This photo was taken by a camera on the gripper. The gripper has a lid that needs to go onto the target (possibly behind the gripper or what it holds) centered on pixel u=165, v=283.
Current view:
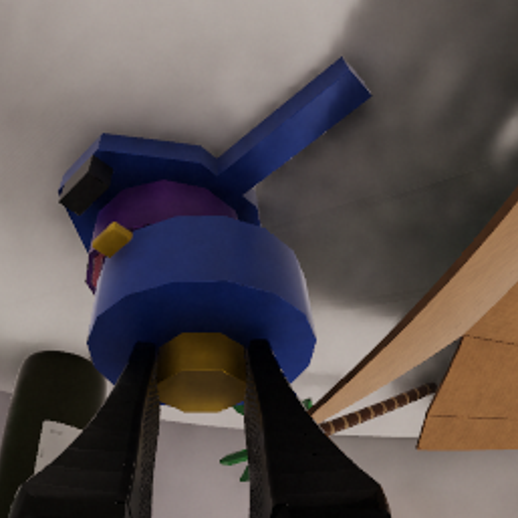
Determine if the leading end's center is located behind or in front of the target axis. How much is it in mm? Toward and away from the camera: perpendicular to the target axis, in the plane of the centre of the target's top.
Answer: In front, 13 mm
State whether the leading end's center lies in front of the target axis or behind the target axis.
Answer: In front
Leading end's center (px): [201, 293]
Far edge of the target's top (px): [165, 330]
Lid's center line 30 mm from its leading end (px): [201, 366]
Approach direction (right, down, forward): [0.03, -0.67, 0.74]
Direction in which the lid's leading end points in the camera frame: [0.02, -0.66, 0.75]
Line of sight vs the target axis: 49°
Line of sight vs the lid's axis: 49°
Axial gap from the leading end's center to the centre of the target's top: 15 mm
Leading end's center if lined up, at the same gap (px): [163, 314]
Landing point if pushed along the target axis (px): [201, 261]
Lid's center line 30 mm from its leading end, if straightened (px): [201, 367]
